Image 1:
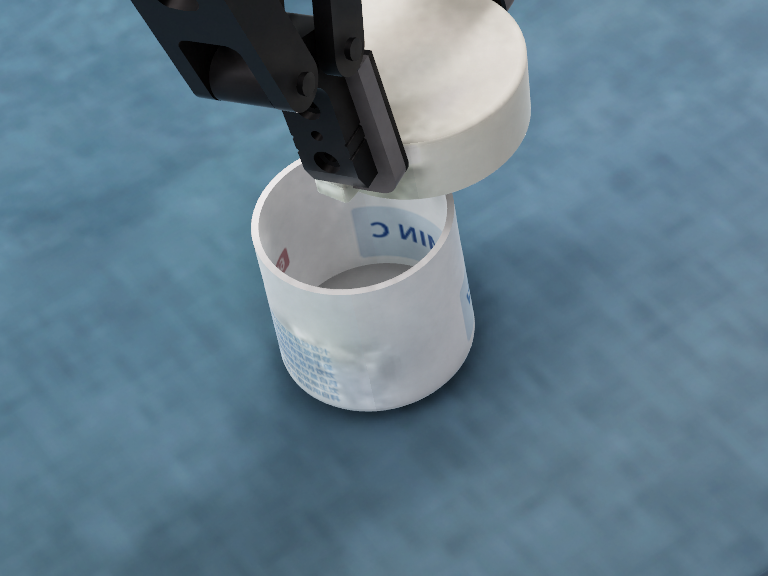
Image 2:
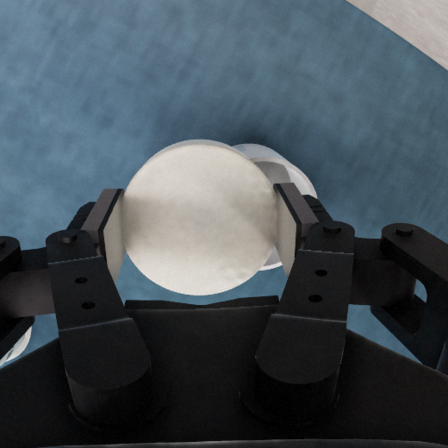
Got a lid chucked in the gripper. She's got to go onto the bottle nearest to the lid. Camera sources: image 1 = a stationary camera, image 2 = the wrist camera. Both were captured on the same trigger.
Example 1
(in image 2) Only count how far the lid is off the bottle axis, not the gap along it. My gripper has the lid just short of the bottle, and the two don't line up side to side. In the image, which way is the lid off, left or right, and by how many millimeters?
Left, 21.9 mm

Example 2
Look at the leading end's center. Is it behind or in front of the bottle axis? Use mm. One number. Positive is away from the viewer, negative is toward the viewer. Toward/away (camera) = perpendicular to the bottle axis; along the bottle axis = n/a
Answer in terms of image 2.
-14.4

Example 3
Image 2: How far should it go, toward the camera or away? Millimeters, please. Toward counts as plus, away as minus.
-14.4 mm
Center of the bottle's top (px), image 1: x=352, y=216
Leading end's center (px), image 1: x=419, y=119
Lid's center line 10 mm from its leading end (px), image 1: x=413, y=88
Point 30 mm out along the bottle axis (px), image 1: x=333, y=127
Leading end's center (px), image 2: x=199, y=208
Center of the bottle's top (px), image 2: x=261, y=215
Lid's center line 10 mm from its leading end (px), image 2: x=199, y=216
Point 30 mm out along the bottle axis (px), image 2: x=275, y=239
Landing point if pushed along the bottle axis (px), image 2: x=198, y=202
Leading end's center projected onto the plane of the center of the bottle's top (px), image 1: x=424, y=149
